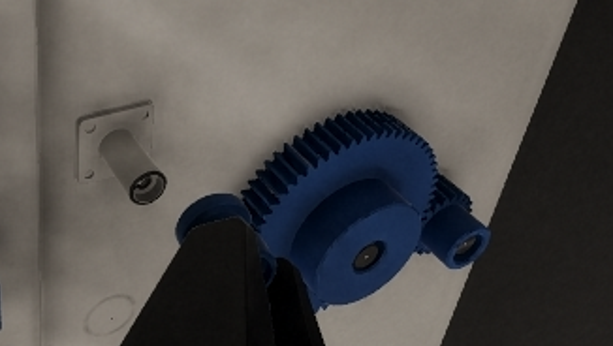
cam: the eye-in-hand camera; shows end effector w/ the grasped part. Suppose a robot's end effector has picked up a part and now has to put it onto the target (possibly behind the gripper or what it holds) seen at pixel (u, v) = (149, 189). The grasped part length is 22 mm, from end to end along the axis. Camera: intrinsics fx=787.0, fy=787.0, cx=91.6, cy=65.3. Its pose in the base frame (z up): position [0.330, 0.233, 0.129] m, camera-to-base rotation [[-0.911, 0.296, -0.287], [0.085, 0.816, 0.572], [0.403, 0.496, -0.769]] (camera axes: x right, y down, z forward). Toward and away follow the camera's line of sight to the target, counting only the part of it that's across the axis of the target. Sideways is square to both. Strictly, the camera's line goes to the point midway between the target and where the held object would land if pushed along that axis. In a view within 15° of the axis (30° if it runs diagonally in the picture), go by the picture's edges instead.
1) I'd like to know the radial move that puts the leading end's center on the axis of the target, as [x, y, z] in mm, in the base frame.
[5.9, 0.8, 0.0]

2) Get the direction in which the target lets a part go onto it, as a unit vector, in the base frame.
[0.00, 0.00, -1.00]

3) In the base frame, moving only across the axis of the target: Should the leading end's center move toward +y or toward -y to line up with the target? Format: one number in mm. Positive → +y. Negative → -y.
1

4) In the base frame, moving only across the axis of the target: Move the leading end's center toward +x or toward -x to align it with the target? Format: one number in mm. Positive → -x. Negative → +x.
-6
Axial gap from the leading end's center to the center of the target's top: 14 mm
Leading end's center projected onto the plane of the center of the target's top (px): [174, 176]
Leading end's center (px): [209, 220]
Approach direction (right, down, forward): [-0.40, -0.50, 0.77]

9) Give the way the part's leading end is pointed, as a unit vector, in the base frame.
[-0.14, 0.01, -0.99]
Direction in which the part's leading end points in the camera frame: [-0.27, -0.52, 0.81]
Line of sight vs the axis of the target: 49°
